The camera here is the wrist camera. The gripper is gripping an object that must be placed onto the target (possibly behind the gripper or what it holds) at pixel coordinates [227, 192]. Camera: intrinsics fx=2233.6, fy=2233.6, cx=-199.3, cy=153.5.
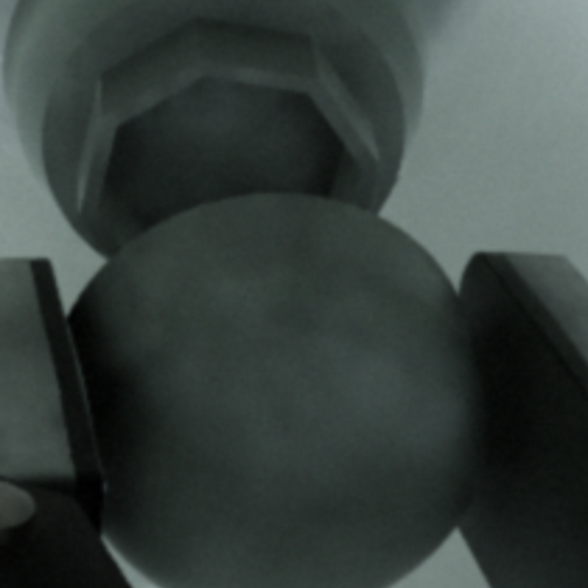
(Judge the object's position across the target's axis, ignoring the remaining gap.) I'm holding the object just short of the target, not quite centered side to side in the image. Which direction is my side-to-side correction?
Leftward.

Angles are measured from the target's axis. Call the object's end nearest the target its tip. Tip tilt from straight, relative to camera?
3° away from the camera.

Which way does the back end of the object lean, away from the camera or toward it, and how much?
Toward the camera, 3 degrees.

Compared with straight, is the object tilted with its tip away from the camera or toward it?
It's tilted with its tip away from the camera.

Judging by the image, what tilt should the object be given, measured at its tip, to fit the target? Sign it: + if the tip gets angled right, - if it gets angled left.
6°

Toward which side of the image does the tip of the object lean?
Left

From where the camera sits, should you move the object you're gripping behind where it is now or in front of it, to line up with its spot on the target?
In front

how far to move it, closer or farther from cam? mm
closer, 1.8 mm

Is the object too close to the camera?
No.
